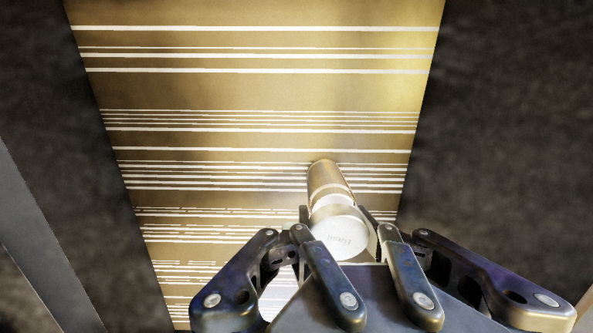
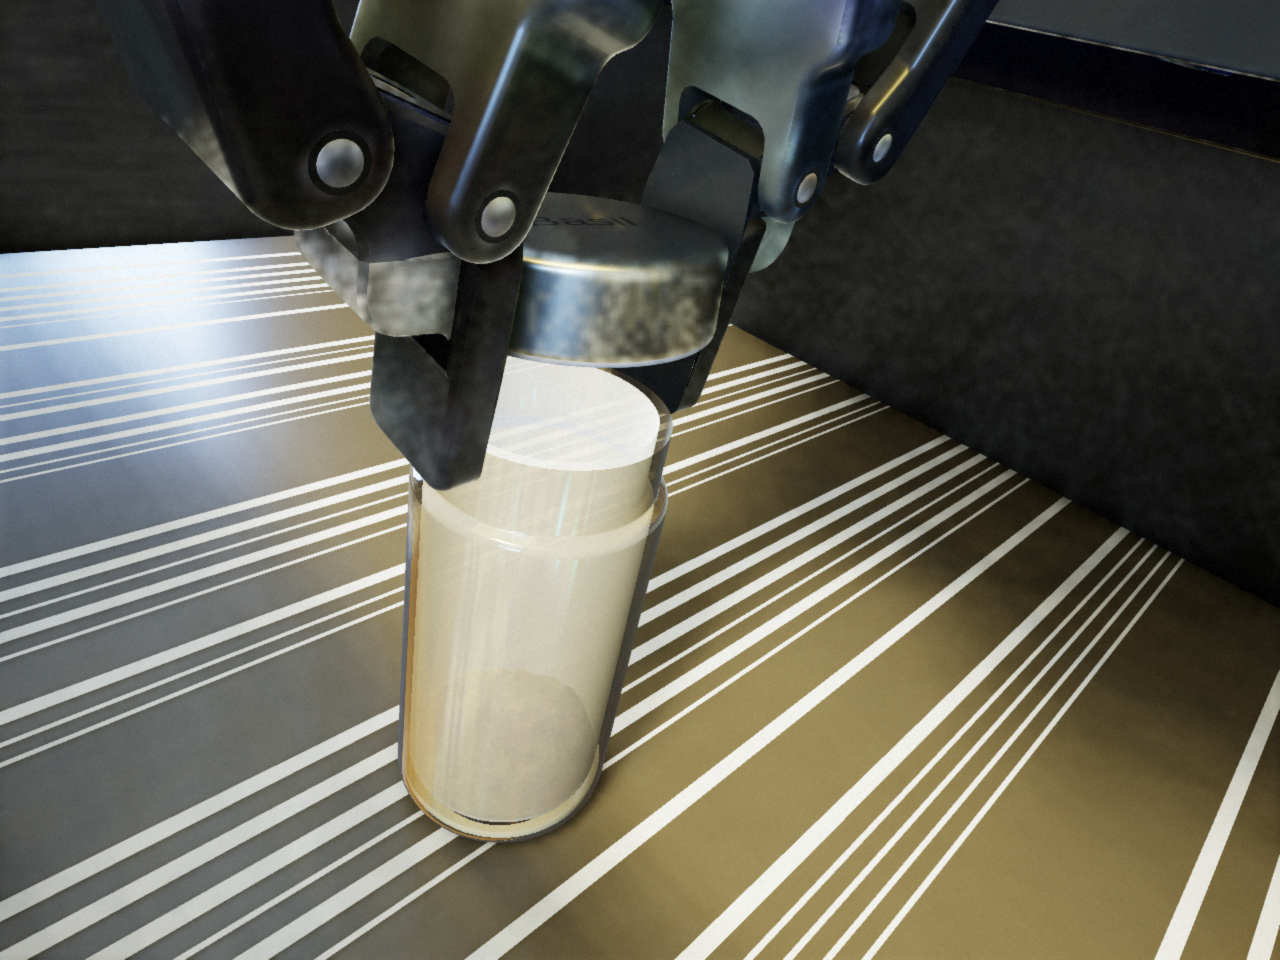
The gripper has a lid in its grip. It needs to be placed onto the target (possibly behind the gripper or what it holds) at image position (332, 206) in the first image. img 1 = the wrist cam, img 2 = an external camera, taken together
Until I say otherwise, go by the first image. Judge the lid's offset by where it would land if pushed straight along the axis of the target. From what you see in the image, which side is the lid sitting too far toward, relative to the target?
The left
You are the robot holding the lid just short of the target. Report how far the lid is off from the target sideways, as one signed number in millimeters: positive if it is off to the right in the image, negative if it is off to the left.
-2.4 mm
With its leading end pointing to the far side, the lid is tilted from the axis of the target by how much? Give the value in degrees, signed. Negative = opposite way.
-5
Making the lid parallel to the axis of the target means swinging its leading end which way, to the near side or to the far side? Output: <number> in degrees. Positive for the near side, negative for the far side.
-5
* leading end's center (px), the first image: (335, 226)
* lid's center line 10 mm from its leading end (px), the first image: (337, 236)
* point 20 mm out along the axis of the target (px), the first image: (336, 219)
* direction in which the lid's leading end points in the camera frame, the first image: [0.00, -0.42, 0.91]
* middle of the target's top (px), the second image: (544, 466)
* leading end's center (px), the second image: (572, 313)
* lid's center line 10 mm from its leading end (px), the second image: (578, 248)
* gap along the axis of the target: 27.0 mm
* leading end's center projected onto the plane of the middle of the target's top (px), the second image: (550, 460)
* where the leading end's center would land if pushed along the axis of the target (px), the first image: (330, 207)
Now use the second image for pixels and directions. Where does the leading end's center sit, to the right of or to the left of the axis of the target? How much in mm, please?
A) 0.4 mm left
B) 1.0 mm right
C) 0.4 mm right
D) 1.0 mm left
B
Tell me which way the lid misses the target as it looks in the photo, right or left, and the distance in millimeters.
Right, 1.0 millimeters
